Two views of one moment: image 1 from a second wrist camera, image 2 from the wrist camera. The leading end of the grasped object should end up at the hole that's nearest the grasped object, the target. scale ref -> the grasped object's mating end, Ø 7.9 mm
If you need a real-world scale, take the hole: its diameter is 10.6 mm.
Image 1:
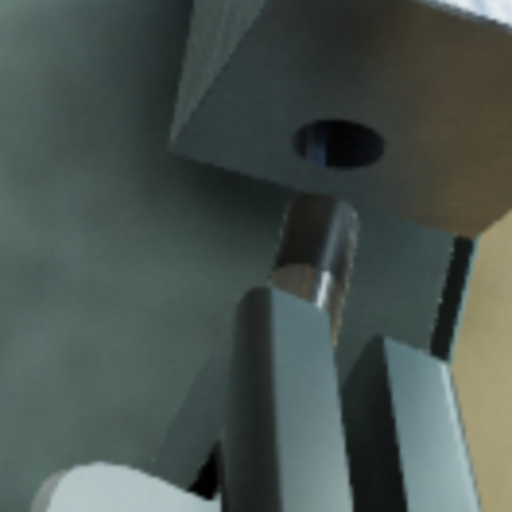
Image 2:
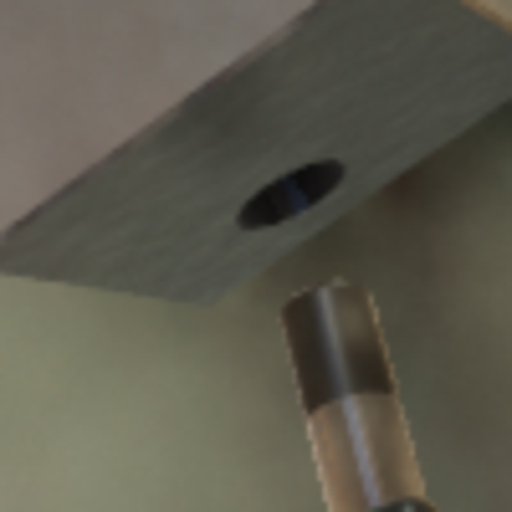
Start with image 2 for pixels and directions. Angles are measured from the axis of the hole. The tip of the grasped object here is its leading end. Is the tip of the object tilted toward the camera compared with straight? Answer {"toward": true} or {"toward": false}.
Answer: {"toward": false}
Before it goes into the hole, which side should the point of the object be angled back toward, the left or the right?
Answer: It should be angled back toward the left.
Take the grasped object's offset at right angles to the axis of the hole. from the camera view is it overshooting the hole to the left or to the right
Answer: to the left
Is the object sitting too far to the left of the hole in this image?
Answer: Yes
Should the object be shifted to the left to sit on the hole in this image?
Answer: No
